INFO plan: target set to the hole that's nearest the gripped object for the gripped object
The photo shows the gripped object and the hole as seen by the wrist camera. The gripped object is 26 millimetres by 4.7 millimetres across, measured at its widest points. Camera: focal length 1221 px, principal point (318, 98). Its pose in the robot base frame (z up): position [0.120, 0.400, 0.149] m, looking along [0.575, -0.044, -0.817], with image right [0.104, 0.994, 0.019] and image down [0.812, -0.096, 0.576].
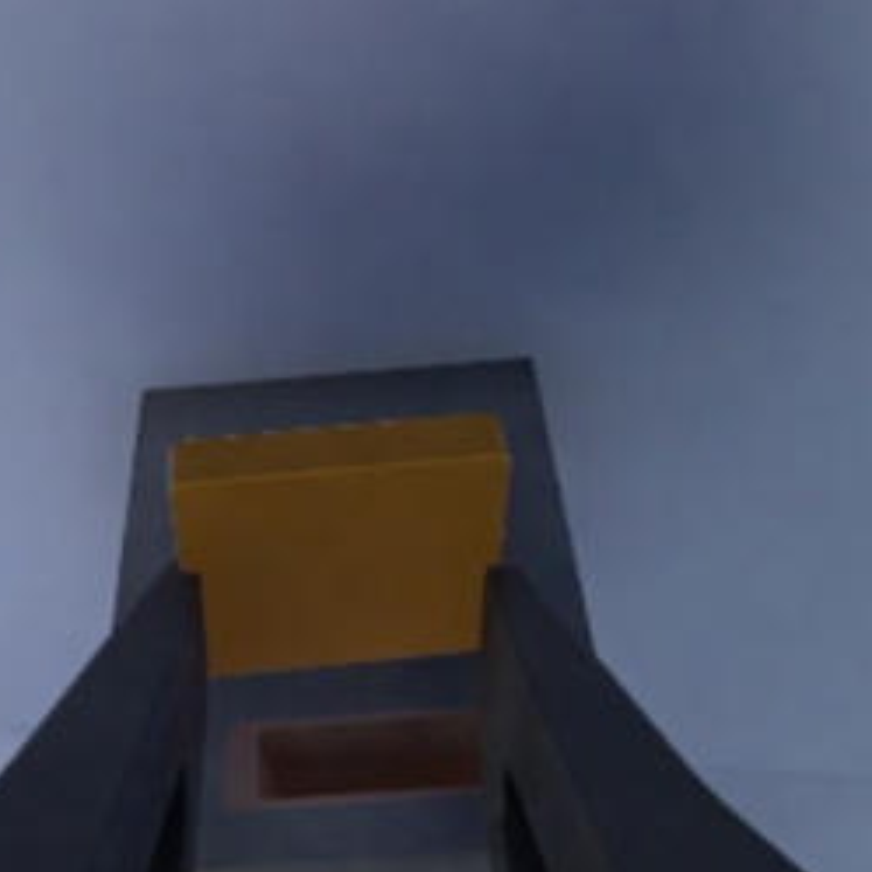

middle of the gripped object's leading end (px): (342, 640)

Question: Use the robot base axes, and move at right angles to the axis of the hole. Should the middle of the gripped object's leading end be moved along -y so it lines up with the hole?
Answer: no

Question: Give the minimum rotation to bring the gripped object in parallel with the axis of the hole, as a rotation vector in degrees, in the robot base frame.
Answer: [0, 1, 5]
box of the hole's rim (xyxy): [257, 709, 548, 800]
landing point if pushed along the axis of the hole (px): (362, 760)
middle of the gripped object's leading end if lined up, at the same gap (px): (383, 633)

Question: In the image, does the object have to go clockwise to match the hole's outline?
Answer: Yes.

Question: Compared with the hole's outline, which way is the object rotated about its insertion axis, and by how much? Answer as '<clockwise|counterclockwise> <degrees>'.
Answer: counterclockwise 4.4

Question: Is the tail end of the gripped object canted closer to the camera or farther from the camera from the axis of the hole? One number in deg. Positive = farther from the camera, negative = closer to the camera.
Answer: 0.1
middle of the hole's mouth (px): (399, 754)
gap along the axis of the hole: 21 mm

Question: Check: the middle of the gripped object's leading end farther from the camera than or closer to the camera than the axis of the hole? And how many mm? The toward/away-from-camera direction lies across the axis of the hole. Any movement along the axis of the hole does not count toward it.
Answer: 0 mm

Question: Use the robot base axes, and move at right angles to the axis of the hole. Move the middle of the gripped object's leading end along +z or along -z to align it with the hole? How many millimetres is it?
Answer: 0 mm

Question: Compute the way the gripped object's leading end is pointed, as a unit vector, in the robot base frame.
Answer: [1.00, -0.08, 0.01]
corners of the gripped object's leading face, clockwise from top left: (195, 630), (481, 602), (492, 650), (196, 680)

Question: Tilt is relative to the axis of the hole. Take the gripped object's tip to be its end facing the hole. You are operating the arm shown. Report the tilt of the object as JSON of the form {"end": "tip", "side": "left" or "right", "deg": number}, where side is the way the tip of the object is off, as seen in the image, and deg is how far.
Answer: {"end": "tip", "side": "left", "deg": 4.7}

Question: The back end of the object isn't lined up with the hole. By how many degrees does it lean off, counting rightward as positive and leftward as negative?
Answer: +4.7°

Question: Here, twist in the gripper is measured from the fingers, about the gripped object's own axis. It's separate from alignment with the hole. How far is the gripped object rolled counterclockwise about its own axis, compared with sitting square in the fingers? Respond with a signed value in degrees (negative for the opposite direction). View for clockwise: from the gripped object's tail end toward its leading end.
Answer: 6.1
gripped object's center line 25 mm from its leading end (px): (338, 455)
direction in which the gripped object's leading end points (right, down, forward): [0.02, 0.82, 0.57]

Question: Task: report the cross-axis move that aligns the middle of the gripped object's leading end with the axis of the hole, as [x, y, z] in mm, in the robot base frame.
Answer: [0.0, 3.7, -0.4]
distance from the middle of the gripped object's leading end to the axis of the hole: 4 mm
